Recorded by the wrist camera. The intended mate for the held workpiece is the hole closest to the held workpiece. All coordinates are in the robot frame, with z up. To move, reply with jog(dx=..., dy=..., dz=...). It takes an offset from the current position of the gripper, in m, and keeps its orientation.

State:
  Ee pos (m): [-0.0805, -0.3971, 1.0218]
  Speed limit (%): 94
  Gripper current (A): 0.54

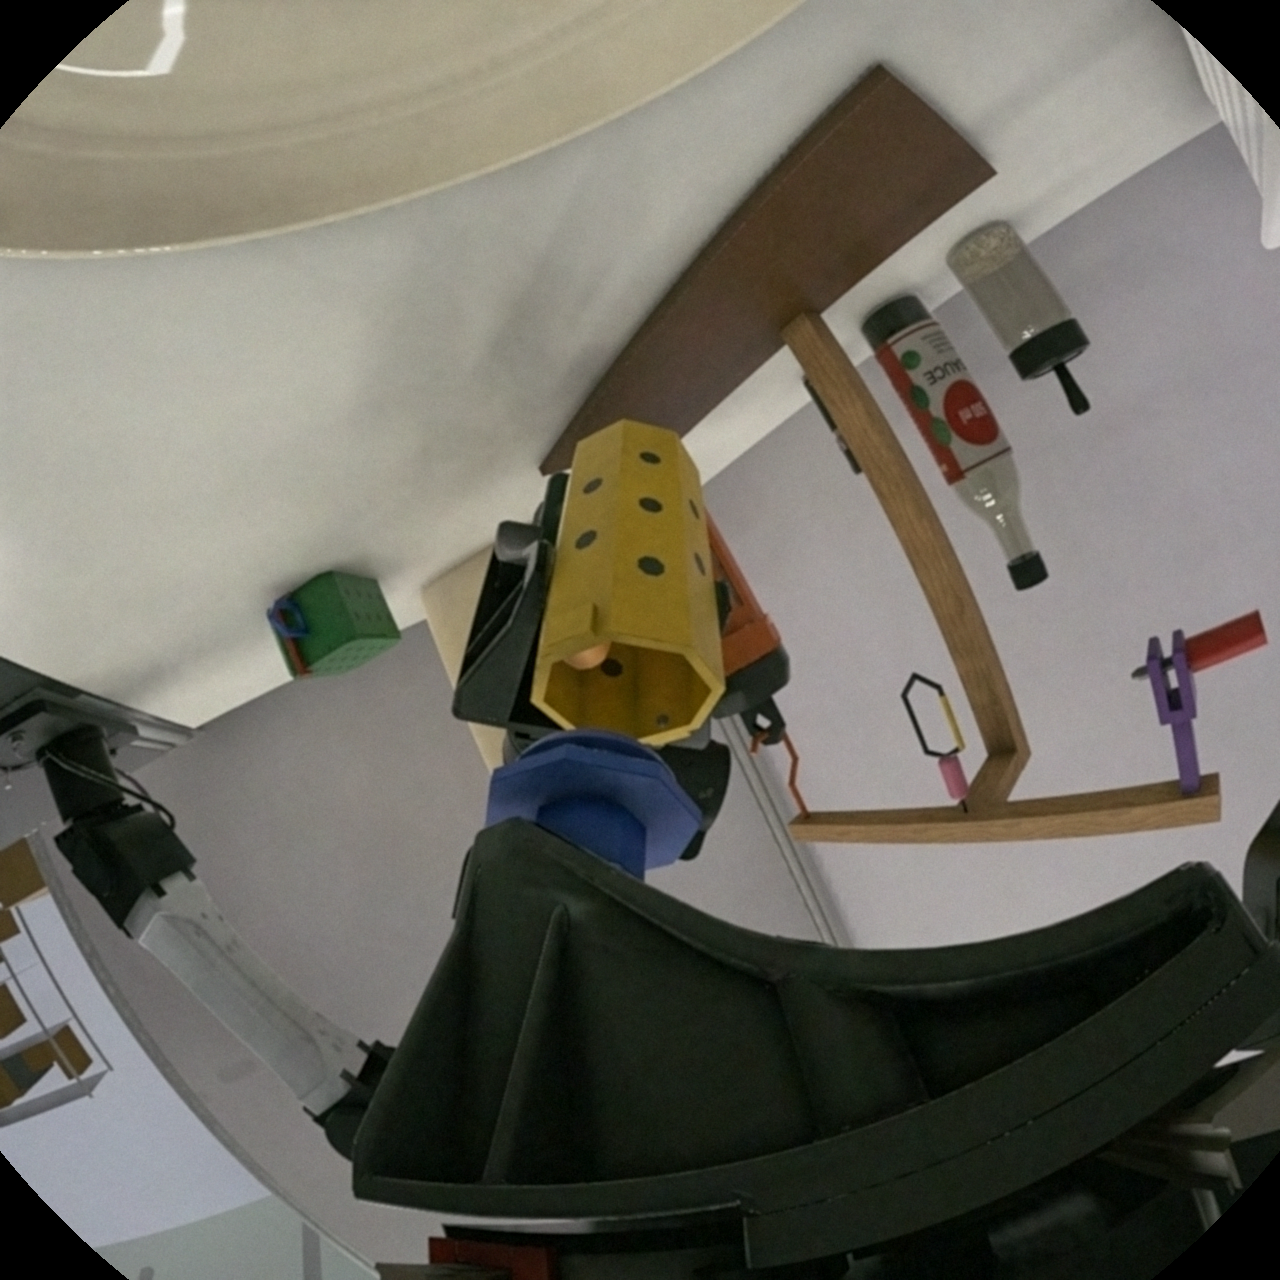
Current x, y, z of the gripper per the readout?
[-0.0805, -0.3971, 1.0218]
